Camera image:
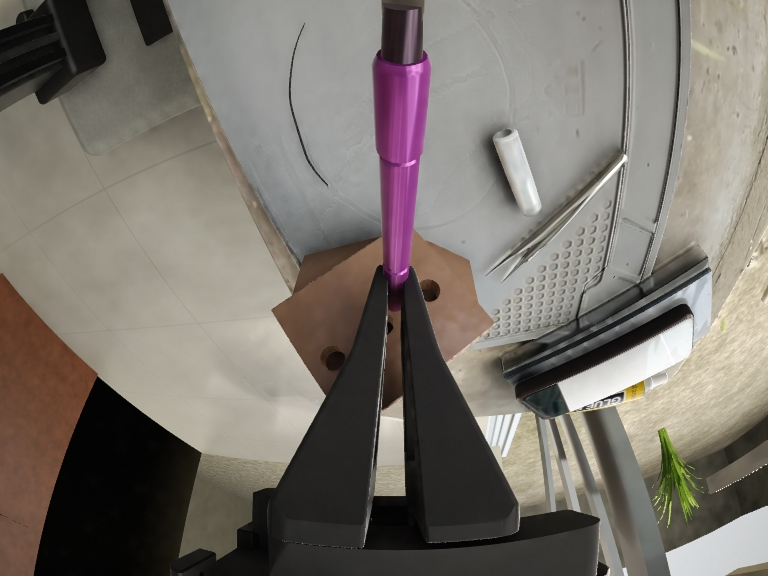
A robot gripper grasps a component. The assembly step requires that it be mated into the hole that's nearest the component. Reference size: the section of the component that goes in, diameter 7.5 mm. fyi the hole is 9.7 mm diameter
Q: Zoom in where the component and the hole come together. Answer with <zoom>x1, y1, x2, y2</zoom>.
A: <zoom>350, 240, 450, 340</zoom>
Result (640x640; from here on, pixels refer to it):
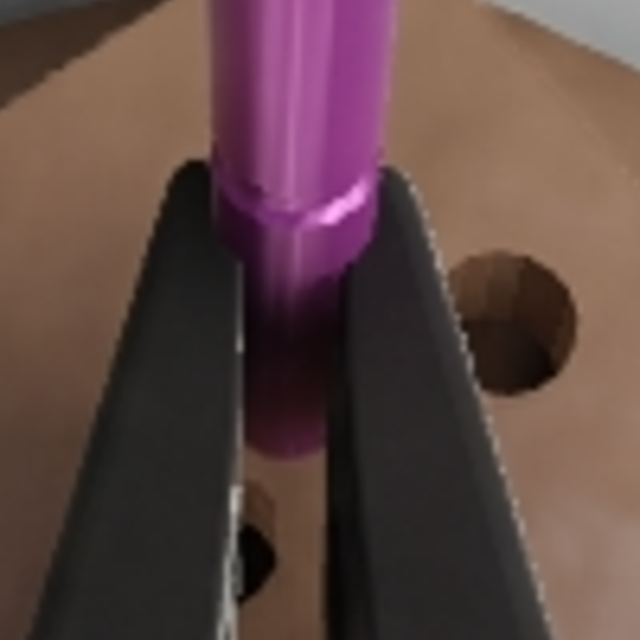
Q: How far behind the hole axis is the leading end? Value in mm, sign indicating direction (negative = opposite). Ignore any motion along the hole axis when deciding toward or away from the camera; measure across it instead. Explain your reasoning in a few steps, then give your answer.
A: Leading end at (286, 414), hole at (202, 536)
Gap along the axis ≈ 11.4 mm
Pushed straight in, it lands at (286, 471)
Its miss has a component of 59.8 px away from the viewer
Scale that way ≈ 15.65 px/mm
Offset = 59.8 / 15.65 = 3.8 mm
Final answer: 3.8
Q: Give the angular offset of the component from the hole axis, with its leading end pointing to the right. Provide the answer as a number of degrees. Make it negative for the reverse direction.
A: -1
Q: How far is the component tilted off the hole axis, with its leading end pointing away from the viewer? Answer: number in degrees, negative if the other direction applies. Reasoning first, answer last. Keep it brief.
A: Leading end at (286, 414)
30 mm back along its center line: (295, 167)
If it were straight, that would be at (287, 202)
The difference has a component of 35.3 px away from the viewer
At about 20.56 px/mm, that's 35.3 / 20.56 = 1.7 mm
Its tail end leans asin(1.7 / 30) = 3° that way, so its leading end points toward the viewer
Final answer: -3
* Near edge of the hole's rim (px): (206, 614)
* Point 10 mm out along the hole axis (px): (196, 490)
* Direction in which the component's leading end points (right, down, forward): [0.02, 0.41, 0.91]
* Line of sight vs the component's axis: 21°
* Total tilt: 3°
